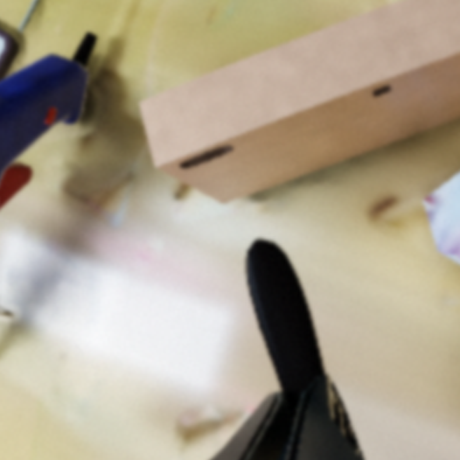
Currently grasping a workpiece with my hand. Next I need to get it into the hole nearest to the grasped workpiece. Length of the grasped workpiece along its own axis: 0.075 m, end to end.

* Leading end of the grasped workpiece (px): (259, 239)
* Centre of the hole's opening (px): (206, 157)
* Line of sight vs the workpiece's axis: 82°
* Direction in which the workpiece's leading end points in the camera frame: [-0.29, -0.93, 0.22]
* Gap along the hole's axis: 30.7 mm
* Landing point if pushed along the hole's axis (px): (230, 145)
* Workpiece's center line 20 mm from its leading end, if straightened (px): (279, 303)
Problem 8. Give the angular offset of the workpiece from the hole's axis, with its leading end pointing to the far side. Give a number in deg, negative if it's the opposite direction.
-3
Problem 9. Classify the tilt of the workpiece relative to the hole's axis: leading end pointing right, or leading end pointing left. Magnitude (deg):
Right, 1°
